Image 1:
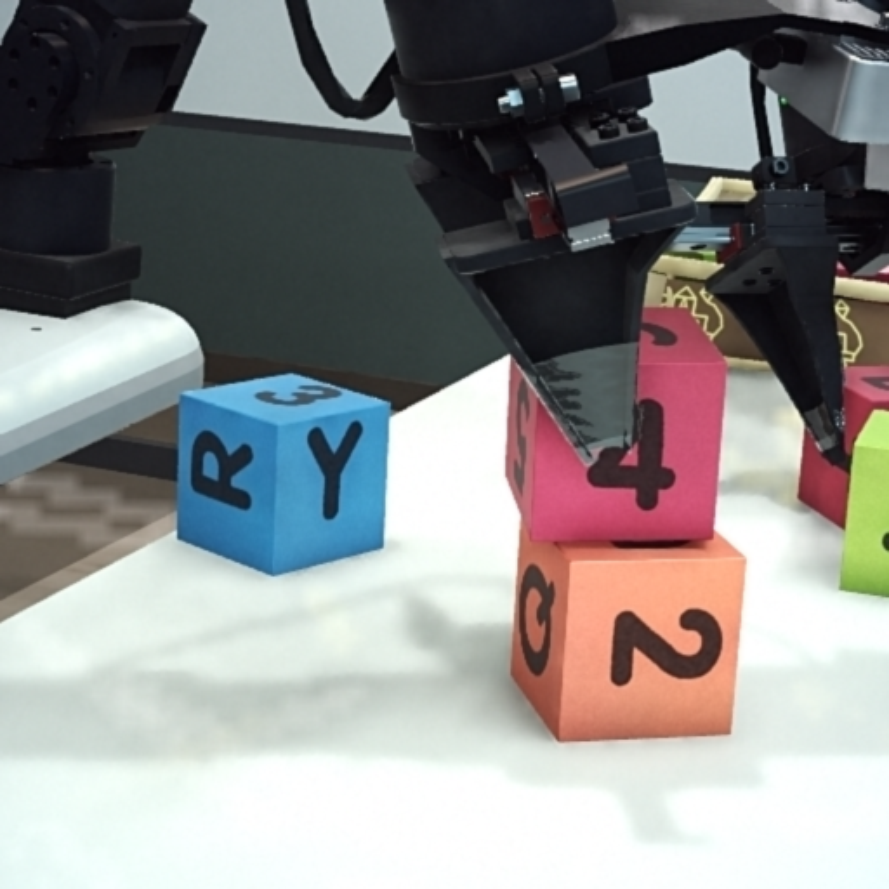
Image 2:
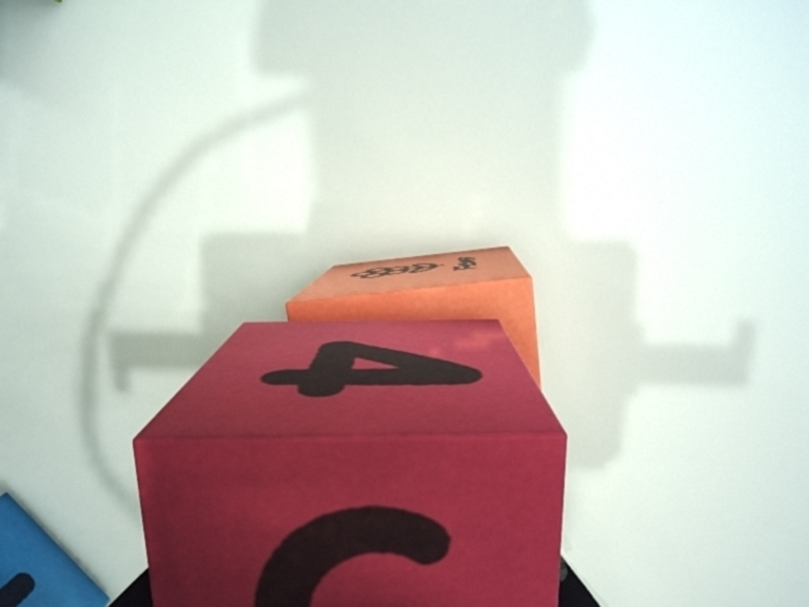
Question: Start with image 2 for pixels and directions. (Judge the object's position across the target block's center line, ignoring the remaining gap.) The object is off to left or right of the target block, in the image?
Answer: Left

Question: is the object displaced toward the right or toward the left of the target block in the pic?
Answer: toward the left

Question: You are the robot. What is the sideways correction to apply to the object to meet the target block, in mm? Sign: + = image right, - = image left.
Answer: +7.9 mm

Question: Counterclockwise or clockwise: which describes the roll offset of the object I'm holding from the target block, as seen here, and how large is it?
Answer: Clockwise, 7°.

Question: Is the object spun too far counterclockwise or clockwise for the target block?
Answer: Clockwise

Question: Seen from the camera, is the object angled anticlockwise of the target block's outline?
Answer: No

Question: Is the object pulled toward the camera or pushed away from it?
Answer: pushed

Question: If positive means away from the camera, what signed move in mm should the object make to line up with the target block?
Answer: -7.4 mm

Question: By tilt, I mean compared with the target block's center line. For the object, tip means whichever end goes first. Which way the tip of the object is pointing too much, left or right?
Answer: It points too much to the left.

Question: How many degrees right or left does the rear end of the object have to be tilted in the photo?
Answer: 5° left.
